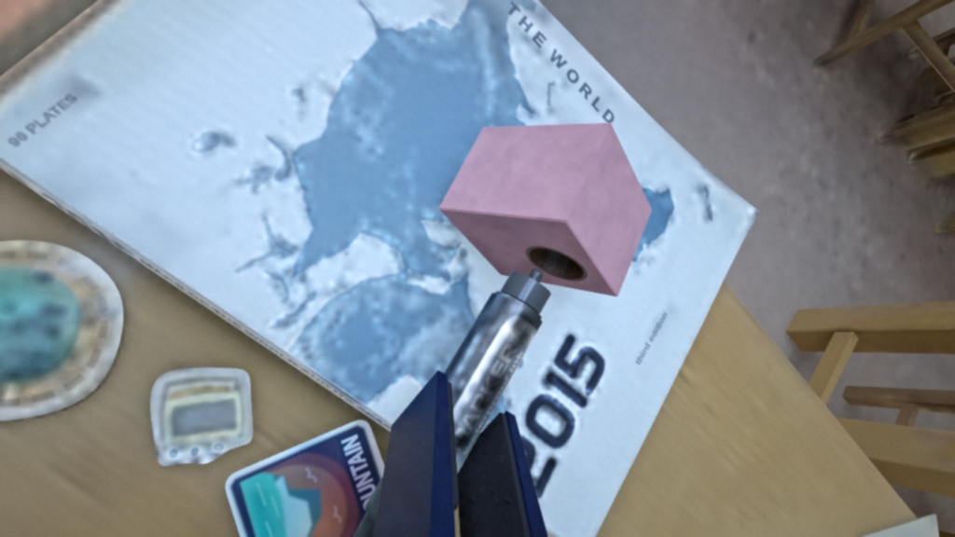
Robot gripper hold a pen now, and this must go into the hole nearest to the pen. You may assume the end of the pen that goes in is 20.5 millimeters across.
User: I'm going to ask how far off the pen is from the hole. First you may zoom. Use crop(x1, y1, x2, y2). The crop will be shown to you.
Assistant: crop(340, 120, 700, 480)
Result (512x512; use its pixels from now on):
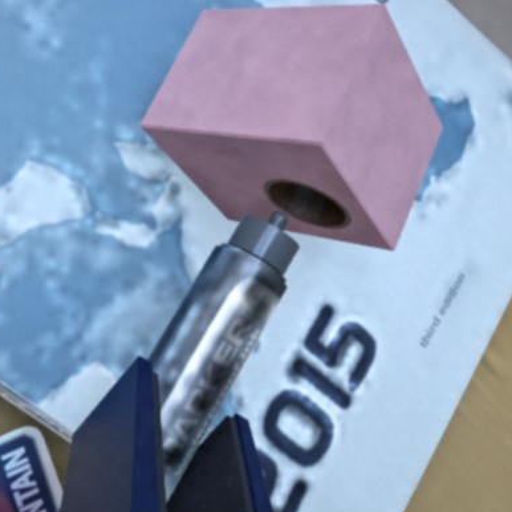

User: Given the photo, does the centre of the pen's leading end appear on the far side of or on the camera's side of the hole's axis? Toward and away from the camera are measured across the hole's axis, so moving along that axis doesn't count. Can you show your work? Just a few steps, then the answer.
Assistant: Leading end at [282, 212], hole at [306, 204]
Gap along the axis ≈ 8.0 mm
Pushed straight in, it lands at [295, 185]
Its miss has a component of 13.5 px towards the camera
Scale that way ≈ 1.5 px/mm
Offset = 13.5 / 1.5 = 9.0 mm
Final answer: camera's side

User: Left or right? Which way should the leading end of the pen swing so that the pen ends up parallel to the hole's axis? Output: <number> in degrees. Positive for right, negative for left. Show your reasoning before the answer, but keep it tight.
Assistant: Leading end at [282, 212]
50 mm back along its center line: [180, 389]
If it were straight, that would be at [198, 397]
The difference has a component of 20.7 px left
At about 4.3 px/mm, that's 20.7 / 4.3 = 4.8 mm
Its rear end leans asin(4.8 / 50) = 6° that way, so its leading end points right
Final answer: -6

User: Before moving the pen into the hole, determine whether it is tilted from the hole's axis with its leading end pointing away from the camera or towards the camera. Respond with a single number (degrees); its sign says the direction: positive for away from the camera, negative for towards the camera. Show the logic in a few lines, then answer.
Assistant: If it were straight, the pen would be seen about 69° from end-on
It's seen about 77° from end-on
Its rear end leans 77 - 69 = 8° away from the camera, so its leading end points towards the camera
Final answer: -8
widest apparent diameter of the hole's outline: 83 px
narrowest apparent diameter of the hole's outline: 31 px
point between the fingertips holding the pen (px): [161, 430]
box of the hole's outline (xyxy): [268, 182, 345, 226]
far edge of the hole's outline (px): [299, 218]
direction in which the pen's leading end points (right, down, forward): [0.51, -0.84, 0.17]
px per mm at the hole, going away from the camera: 1.4
